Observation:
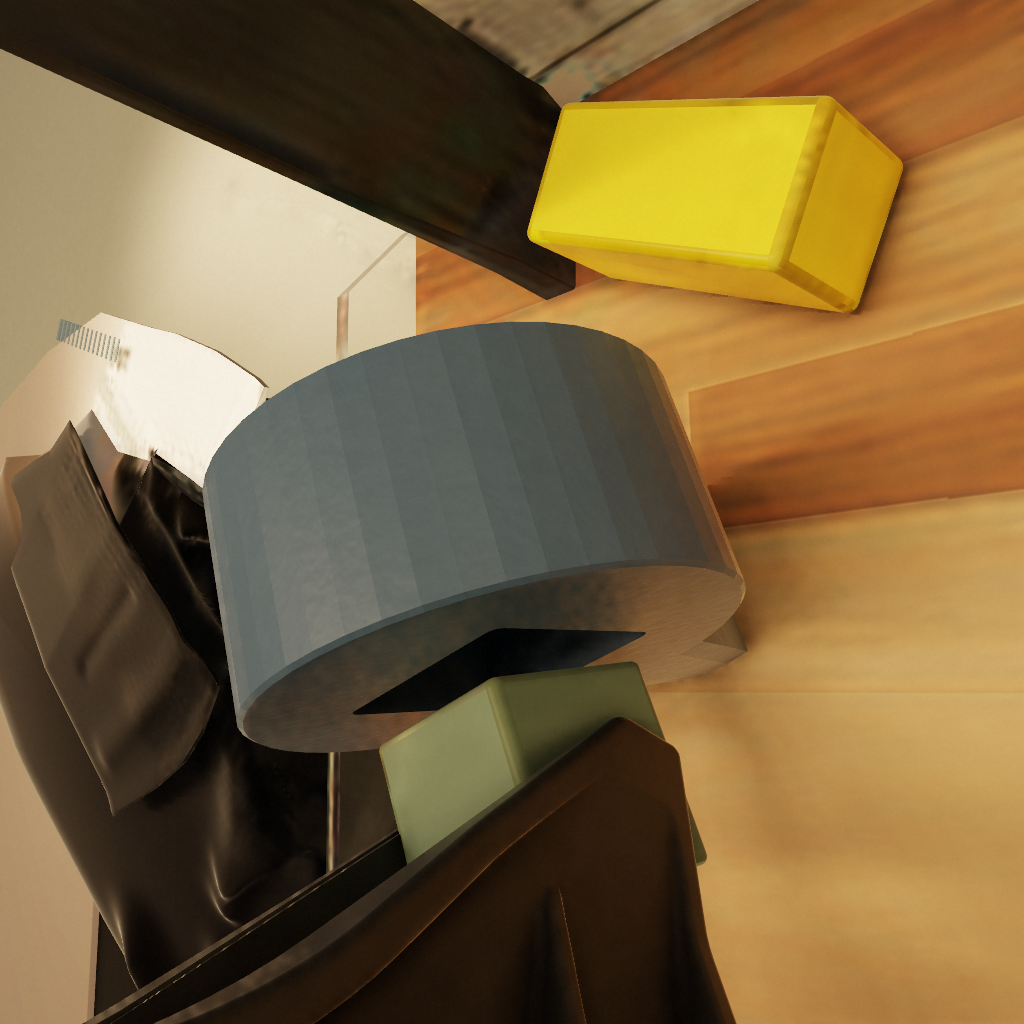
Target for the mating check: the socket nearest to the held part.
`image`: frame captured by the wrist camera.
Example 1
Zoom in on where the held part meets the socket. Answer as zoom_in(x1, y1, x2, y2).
zoom_in(230, 440, 740, 950)
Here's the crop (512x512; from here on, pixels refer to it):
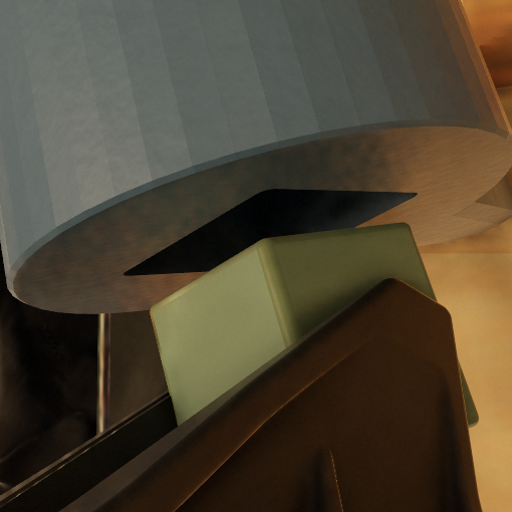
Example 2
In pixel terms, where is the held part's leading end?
(277, 262)
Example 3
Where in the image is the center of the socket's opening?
(271, 234)
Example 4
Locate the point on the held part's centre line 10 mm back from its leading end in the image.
(298, 329)
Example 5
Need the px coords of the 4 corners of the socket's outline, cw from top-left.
(116, 277), (265, 188), (423, 192), (276, 267)
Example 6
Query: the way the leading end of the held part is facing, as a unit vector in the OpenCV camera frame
[-0.29, -0.89, 0.36]
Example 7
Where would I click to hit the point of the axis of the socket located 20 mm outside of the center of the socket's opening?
(308, 370)
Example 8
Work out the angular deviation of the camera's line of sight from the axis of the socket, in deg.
76
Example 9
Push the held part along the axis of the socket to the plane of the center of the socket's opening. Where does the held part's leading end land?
(271, 237)
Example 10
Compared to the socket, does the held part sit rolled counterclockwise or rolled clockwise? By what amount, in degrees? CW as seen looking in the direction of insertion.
5° counterclockwise
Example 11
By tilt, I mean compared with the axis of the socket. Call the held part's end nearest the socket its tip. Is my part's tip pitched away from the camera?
No.
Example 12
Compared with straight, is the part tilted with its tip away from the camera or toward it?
It's tilted with its tip toward the camera.
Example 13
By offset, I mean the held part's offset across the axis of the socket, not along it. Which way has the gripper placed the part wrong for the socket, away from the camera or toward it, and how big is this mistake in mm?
Away from the camera, 1.8 mm.
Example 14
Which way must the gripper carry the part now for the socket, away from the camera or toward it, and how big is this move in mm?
Toward the camera, 1.8 mm.
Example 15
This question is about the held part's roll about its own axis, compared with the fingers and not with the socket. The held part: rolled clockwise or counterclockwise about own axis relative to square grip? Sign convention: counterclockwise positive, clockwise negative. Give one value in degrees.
4
